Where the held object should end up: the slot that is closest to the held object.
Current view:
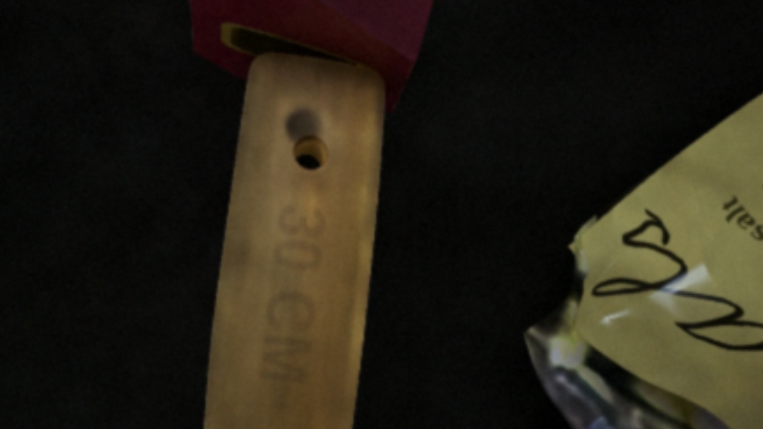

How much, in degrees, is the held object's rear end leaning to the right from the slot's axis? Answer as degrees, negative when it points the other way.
+10

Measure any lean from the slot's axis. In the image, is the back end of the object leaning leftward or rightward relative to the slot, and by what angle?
Rightward, 10°

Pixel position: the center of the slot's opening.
(297, 56)

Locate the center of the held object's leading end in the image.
(318, 65)

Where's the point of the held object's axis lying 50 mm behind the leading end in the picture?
(286, 328)

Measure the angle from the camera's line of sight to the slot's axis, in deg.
64 degrees

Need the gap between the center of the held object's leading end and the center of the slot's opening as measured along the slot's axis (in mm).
1.3 mm

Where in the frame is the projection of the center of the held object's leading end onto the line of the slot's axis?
(295, 62)

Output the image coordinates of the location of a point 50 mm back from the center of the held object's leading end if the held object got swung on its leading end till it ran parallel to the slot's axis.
(237, 319)

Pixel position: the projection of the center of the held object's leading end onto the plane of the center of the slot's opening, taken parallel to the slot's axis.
(320, 59)
